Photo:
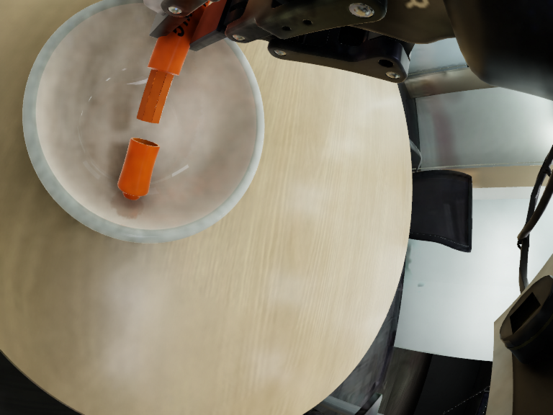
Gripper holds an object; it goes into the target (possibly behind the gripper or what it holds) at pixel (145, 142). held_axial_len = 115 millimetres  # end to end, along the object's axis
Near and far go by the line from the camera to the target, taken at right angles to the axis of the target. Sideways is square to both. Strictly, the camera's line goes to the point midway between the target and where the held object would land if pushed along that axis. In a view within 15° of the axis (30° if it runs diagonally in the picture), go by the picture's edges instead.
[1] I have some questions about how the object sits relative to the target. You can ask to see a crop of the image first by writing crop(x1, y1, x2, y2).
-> crop(80, 40, 200, 160)
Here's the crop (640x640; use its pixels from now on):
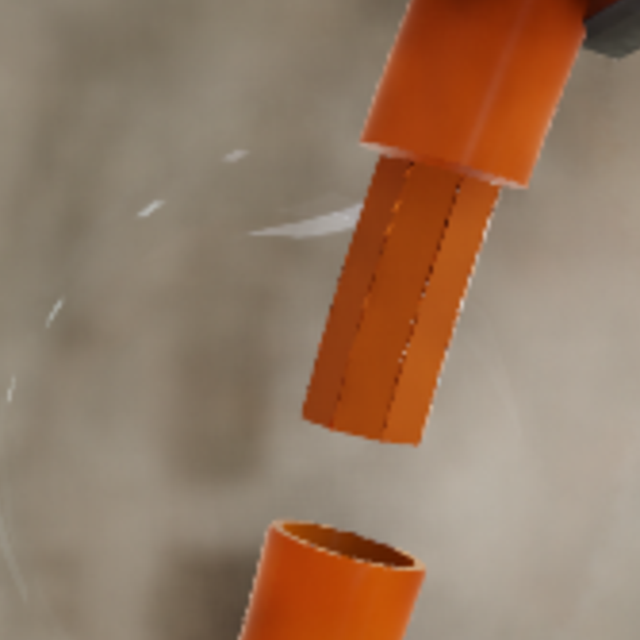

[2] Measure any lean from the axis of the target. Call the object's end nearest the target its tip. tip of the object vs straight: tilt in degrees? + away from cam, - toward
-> +3°

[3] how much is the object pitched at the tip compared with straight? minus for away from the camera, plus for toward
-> -3°

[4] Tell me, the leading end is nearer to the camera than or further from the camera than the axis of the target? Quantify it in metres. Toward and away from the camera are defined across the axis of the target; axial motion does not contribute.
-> Hard to tell from this view: probably between 0.005 m nearer and 0.005 m further. I'd look again from closer, or from another side.

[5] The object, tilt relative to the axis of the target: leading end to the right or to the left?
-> Right

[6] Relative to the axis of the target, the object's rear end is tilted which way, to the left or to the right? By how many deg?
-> Left, 4°
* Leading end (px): (362, 428)
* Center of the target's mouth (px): (348, 544)
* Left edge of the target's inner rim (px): (281, 524)
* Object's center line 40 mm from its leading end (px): (489, 42)
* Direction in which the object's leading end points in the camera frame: [-0.35, 0.88, 0.30]
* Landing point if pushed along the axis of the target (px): (326, 540)
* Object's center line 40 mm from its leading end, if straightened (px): (512, 54)
